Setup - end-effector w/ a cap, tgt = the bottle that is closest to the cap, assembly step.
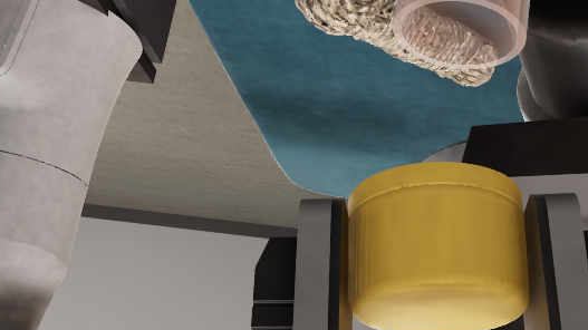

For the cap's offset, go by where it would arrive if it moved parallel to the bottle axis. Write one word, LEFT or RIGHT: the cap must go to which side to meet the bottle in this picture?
RIGHT
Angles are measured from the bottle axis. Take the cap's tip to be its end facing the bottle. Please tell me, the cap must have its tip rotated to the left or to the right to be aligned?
To the right.
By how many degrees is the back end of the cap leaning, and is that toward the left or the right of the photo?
8.0°, toward the right.
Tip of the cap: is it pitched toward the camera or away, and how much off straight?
Away, 8.1°
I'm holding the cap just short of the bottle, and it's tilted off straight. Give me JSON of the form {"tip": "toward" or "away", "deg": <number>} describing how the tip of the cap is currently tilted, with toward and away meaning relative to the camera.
{"tip": "away", "deg": 8.1}
